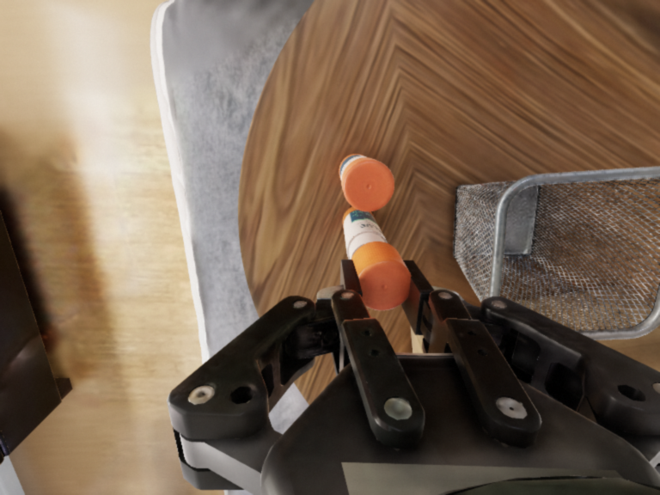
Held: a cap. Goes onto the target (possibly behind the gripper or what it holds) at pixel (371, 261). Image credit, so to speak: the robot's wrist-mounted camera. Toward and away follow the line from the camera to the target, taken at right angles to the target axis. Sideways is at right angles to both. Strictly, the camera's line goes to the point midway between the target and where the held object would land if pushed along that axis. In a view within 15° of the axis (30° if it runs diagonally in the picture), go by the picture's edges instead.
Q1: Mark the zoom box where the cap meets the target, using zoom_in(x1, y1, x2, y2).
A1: zoom_in(330, 190, 430, 290)
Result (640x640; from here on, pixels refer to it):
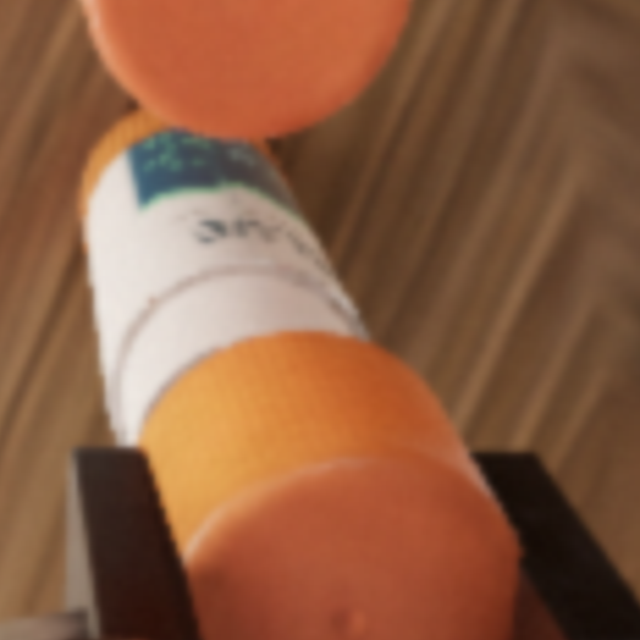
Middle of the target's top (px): (264, 460)
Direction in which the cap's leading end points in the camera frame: [-0.03, -0.37, 0.93]
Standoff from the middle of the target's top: 12.6 mm
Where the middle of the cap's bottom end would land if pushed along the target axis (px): (273, 431)
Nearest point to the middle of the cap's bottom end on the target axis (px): (282, 513)
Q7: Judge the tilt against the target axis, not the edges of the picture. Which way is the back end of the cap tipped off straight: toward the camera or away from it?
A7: The back end is tipped away from the camera.
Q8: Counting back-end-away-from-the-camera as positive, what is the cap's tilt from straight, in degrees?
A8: 4 degrees
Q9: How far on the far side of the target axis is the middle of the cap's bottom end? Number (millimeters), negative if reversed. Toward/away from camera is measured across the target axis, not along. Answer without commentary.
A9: -2.4
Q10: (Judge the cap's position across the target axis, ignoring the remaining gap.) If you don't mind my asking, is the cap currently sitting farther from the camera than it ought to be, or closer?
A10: closer
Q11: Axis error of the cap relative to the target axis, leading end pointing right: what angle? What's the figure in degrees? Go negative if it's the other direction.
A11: -1
